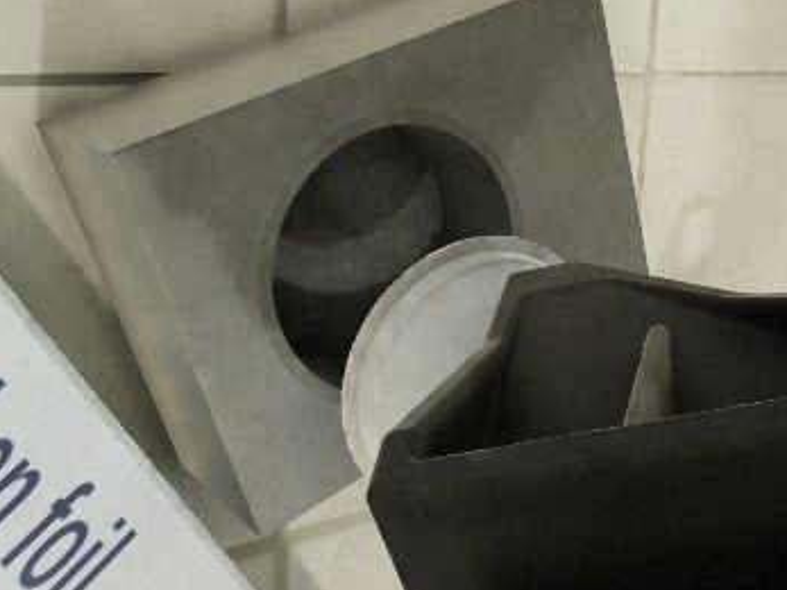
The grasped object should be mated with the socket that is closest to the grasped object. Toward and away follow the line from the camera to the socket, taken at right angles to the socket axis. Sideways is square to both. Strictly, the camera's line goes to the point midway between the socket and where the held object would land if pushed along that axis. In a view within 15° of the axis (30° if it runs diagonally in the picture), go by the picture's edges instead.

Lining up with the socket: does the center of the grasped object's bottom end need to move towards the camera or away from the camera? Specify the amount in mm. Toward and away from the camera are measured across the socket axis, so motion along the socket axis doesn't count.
1 mm away

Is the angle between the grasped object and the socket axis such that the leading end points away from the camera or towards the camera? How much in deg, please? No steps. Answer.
4° away

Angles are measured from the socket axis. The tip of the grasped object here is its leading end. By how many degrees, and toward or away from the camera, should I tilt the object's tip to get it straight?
4 degrees, toward the camera.

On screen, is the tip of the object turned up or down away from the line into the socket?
up

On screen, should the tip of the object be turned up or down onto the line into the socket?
down

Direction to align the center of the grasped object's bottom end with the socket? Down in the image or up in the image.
Up

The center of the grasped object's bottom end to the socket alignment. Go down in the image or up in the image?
Up
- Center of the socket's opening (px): (401, 262)
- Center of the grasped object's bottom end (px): (477, 376)
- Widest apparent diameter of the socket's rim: 279 px
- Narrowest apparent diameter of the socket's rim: 231 px
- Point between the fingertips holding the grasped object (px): (581, 385)
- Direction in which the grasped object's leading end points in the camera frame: [-0.57, -0.27, 0.78]
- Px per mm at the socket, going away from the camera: 4.1
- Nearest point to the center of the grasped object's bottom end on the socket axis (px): (512, 309)
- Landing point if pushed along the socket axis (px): (369, 322)
